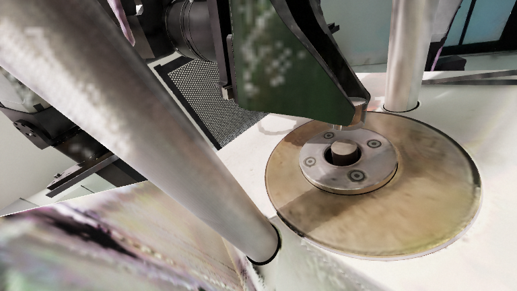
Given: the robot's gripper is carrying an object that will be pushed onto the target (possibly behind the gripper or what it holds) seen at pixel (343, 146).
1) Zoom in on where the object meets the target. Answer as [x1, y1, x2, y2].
[280, 90, 380, 190]
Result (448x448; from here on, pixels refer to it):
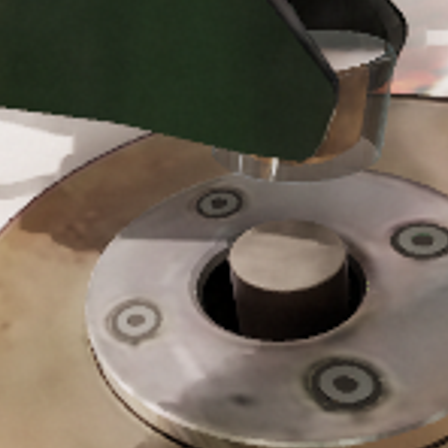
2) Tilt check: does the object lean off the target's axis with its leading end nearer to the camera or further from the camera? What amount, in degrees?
11.7° nearer
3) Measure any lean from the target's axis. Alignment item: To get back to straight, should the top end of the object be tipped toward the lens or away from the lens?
The top end should be tipped 11.7° toward the lens.
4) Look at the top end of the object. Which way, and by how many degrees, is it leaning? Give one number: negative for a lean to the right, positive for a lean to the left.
-7.9°
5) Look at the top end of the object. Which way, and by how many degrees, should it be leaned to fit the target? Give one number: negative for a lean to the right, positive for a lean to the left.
+7.9°
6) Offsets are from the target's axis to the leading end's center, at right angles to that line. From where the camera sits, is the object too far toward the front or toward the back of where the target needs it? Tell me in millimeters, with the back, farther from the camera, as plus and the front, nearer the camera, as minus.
+6.4 mm
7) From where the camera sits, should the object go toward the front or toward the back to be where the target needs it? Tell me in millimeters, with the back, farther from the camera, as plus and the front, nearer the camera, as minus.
-6.4 mm
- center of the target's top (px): (285, 252)
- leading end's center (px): (292, 152)
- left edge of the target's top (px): (227, 256)
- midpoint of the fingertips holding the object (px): (374, 40)
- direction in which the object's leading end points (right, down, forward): [0.19, 0.86, 0.48]
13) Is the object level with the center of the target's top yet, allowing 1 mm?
no
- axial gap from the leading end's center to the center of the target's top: 16.6 mm
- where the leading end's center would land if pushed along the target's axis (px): (299, 226)
